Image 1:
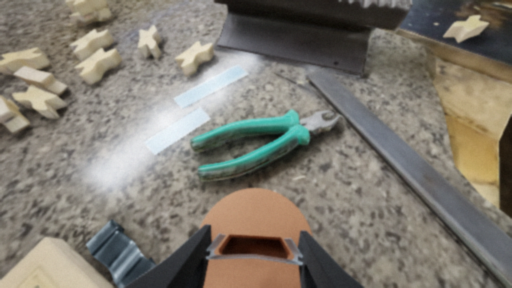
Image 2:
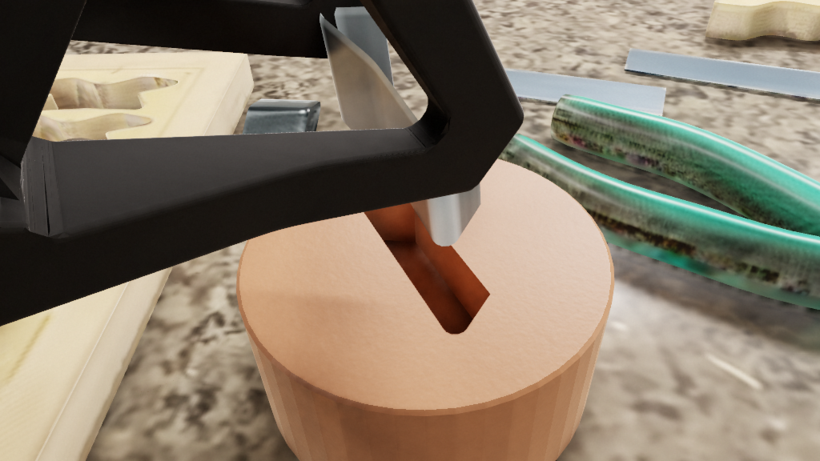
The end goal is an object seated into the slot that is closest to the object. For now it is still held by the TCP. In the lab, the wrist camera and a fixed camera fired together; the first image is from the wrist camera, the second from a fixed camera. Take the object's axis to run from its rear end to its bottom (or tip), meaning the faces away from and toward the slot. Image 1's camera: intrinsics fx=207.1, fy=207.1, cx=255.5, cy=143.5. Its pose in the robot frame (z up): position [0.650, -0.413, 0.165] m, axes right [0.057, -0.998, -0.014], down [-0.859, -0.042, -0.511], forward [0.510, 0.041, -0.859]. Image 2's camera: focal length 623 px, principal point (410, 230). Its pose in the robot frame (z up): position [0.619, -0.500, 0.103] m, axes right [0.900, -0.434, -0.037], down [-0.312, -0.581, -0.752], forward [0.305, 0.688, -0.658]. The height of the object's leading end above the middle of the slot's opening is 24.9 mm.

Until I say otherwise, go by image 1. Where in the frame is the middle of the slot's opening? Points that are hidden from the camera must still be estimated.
(254, 246)
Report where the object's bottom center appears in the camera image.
(254, 247)
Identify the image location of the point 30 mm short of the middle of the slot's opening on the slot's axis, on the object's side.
(253, 241)
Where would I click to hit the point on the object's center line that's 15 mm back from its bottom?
(254, 248)
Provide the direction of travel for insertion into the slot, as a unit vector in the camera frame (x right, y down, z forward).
[0.01, 0.51, 0.86]
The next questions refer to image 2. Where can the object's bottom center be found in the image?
(409, 163)
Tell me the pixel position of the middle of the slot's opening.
(423, 251)
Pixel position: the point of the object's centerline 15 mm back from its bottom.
(399, 97)
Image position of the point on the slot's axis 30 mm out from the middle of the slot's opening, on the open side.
(419, 136)
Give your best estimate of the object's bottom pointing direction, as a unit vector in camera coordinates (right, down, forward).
[0.11, 0.70, 0.70]
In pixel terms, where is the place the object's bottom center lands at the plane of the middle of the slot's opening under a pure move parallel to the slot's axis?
(413, 256)
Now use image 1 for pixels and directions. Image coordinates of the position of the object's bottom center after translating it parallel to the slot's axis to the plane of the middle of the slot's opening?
(255, 250)
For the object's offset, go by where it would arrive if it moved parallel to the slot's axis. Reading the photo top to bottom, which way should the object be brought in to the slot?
Toward the top
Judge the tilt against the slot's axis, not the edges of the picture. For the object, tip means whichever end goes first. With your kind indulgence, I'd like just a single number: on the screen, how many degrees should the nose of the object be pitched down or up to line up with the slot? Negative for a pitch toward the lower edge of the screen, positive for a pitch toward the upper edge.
-5.5°
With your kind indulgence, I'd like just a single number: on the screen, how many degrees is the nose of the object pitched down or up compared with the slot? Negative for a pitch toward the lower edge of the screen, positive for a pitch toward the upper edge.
+5.5°
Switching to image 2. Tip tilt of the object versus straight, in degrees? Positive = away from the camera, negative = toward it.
+3.8°
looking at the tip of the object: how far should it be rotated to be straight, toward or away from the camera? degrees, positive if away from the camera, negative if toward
-3.8°
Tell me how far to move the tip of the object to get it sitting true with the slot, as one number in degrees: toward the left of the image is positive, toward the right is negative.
4.3°
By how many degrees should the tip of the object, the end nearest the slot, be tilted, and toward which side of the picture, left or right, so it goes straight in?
4.3° to the left
